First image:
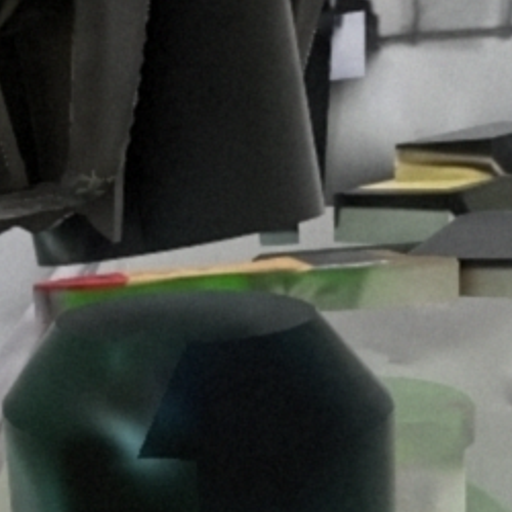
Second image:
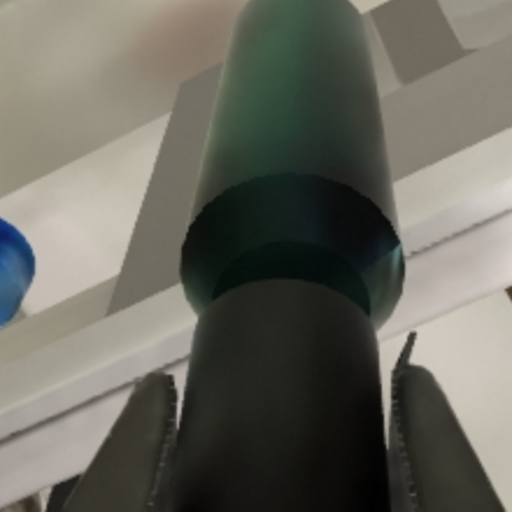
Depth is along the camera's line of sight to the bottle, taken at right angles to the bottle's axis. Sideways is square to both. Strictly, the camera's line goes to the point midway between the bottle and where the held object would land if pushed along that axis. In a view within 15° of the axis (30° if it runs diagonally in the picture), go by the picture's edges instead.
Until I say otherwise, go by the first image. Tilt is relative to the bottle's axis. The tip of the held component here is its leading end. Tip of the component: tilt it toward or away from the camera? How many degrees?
Away, 4°

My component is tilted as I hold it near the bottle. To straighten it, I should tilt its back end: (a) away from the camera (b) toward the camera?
b

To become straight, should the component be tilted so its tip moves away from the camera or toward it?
It should be tilted so its tip moves away from the camera.

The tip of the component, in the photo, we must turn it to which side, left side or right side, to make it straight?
left

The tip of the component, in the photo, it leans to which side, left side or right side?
right

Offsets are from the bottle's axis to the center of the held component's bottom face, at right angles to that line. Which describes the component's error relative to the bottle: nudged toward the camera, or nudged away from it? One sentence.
It's nudged away from the camera.
